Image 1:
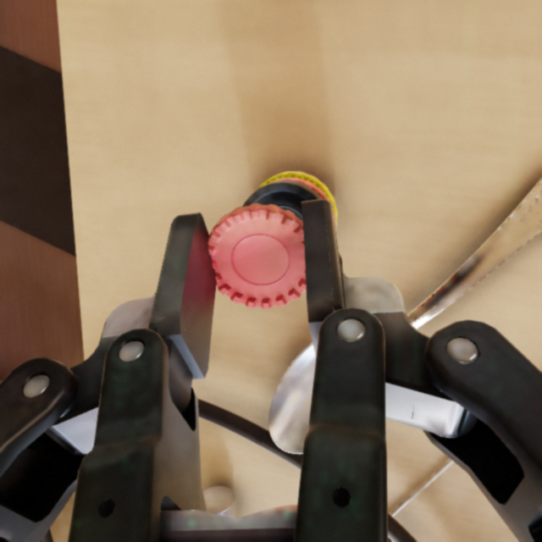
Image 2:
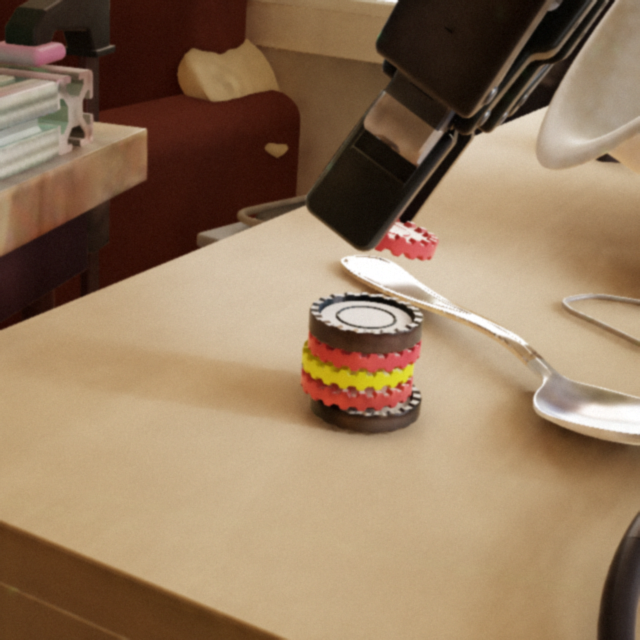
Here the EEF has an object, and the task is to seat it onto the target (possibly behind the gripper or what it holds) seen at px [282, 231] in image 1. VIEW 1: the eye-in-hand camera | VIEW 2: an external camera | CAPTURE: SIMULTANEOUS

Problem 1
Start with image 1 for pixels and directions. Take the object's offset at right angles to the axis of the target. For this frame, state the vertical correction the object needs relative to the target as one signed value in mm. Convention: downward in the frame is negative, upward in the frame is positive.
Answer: +1.5 mm

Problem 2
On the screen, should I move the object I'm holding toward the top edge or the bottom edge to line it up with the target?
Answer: top

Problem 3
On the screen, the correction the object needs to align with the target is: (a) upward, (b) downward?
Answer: (a) upward

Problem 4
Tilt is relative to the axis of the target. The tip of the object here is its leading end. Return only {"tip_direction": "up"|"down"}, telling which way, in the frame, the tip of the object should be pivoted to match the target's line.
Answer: {"tip_direction": "down"}

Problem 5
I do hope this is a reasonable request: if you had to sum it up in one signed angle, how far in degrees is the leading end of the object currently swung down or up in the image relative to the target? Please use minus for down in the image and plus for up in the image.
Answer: +11°

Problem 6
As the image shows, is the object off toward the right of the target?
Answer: No

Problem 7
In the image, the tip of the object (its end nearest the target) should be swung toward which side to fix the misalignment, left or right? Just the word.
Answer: right

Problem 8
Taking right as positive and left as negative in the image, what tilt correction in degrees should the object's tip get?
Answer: 11°
